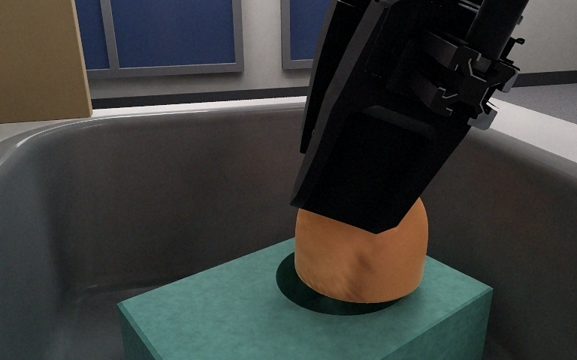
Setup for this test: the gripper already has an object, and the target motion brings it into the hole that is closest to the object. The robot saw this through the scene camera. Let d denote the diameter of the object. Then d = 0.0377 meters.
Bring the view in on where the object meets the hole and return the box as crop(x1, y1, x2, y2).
crop(220, 40, 540, 360)
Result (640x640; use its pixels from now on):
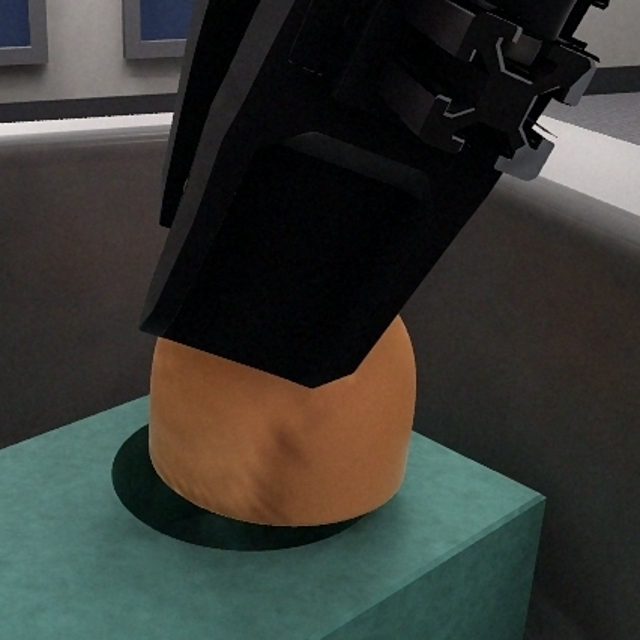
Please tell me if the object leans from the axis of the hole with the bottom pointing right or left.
Left
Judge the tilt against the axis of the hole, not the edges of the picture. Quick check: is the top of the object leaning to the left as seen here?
No.
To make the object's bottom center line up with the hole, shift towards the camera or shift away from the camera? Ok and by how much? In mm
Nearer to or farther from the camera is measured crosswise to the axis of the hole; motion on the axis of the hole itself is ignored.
Away, 3 mm
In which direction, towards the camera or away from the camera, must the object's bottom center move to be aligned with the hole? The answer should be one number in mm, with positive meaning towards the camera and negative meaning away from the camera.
-3
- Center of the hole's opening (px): (242,468)
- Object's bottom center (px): (273,453)
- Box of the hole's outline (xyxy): [112, 404, 378, 551]
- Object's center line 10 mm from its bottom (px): (278,393)
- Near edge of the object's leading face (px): (272,529)
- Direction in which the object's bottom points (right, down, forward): [-0.03, 0.93, 0.37]
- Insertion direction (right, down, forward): [0.01, 0.93, 0.36]
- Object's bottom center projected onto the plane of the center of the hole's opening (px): (271,480)
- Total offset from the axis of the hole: 5 mm
